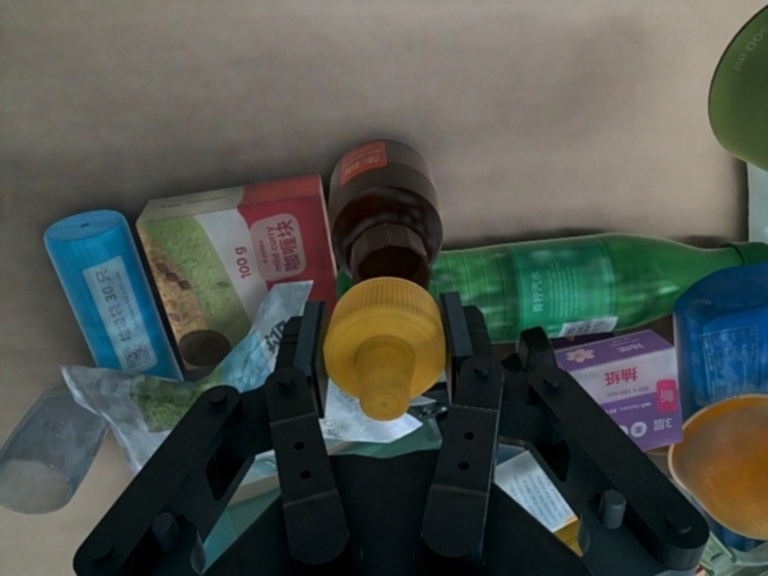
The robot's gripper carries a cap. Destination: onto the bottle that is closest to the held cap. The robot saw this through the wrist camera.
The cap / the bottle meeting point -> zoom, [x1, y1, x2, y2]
[160, 130, 500, 470]
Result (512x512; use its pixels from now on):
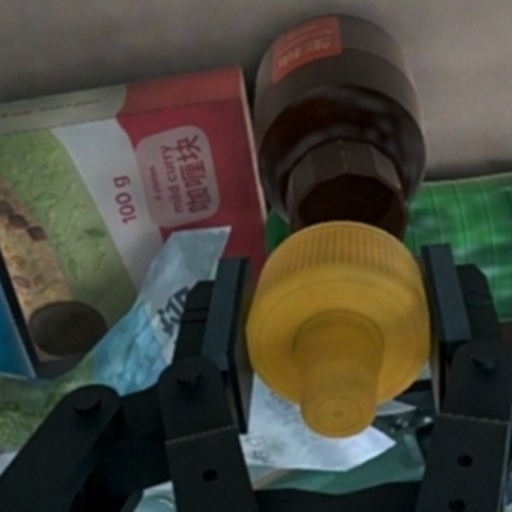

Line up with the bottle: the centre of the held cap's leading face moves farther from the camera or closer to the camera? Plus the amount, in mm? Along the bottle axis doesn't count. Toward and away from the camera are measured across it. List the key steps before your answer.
Leading end at (340, 288), bottle at (350, 222)
Gap along the axis ≈ 49.6 mm
Pushed straight on, it lands at (323, 189)
Its miss has a component of 37.6 px closer to the camera
Scale that way ≈ 3.02 px/mm
Offset = 37.6 / 3.02 = 12.5 mm
Answer: farther, 12.5 mm

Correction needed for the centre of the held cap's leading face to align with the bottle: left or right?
right

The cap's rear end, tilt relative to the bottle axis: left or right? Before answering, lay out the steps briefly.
Leading end at (340, 288)
30 mm back along its center line: (343, 371)
If it were straight, that would be at (354, 369)
The difference has a component of 11.3 px left
At about 4.79 px/mm, that's 11.3 / 4.79 = 2.4 mm
Its rear end leans asin(2.4 / 30) = 5° that way, so its leading end points right
Answer: left
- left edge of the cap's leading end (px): (261, 299)
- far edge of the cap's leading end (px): (353, 350)
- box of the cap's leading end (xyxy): [259, 218, 421, 351]
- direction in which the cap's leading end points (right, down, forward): [-0.02, -0.53, 0.85]
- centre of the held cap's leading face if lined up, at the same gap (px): (371, 325)
